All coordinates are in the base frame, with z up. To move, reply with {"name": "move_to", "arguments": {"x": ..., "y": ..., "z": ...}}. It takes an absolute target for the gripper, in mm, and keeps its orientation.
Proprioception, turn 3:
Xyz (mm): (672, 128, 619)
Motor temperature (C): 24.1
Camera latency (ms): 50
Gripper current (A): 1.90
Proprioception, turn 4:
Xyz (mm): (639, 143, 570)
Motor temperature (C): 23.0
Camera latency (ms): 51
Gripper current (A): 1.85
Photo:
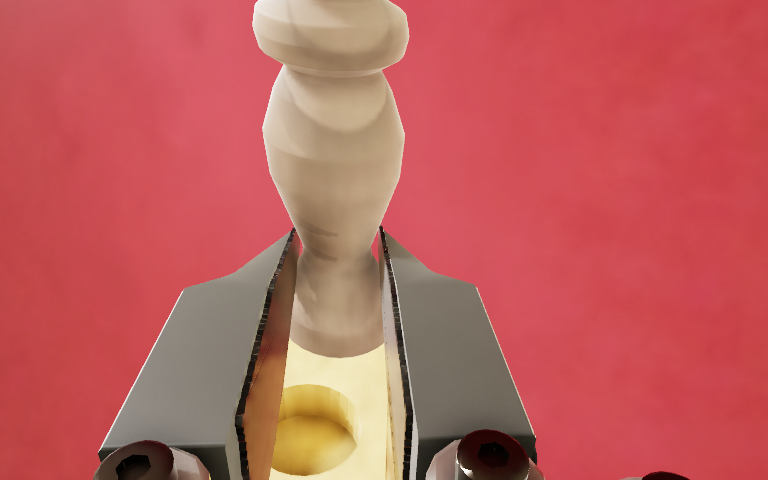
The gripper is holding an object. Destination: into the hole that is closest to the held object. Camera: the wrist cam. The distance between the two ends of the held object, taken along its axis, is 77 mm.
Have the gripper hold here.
{"name": "move_to", "arguments": {"x": 639, "y": 143, "z": 570}}

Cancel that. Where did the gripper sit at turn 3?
(672, 128, 619)

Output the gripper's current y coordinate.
143 mm

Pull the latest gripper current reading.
1.85 A
